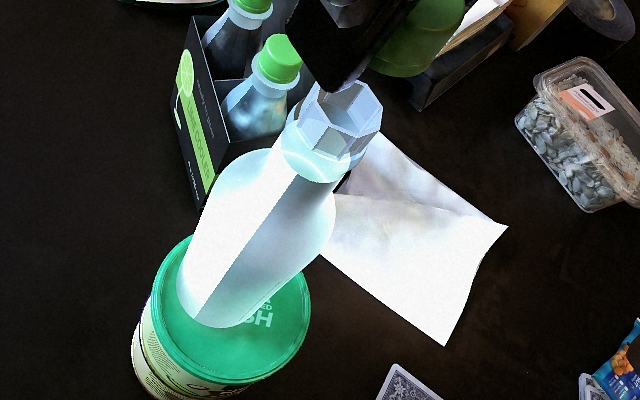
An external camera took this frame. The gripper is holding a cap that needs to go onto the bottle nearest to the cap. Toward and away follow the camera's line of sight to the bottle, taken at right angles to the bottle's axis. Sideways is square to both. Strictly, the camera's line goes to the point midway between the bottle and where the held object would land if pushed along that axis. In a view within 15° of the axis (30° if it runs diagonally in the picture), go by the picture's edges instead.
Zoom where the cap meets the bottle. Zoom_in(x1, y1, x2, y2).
zoom_in(240, 0, 460, 220)
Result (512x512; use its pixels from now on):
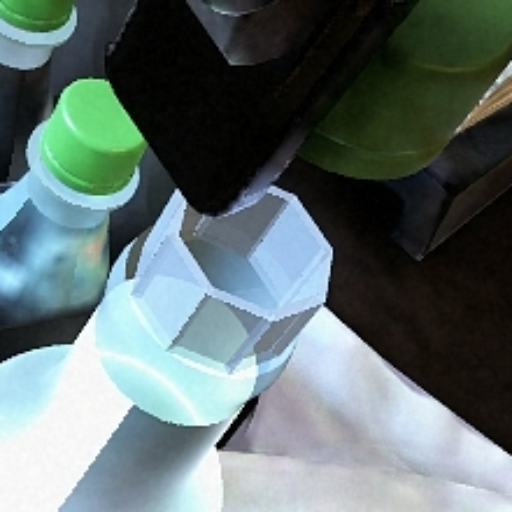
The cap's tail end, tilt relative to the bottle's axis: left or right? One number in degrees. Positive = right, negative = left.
-2
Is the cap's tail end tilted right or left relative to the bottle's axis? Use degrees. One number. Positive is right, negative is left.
-2
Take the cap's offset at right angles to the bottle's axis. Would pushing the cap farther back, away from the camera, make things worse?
Yes
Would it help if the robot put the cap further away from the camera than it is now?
No
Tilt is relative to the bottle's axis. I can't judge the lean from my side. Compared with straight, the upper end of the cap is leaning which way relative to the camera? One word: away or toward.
toward
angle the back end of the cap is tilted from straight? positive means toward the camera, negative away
+3°
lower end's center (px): (338, 78)
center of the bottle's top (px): (252, 242)
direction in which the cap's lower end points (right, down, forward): [-0.33, 0.43, 0.84]
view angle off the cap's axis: 51 degrees
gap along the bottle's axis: 20.9 mm
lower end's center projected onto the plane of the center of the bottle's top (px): (256, 198)
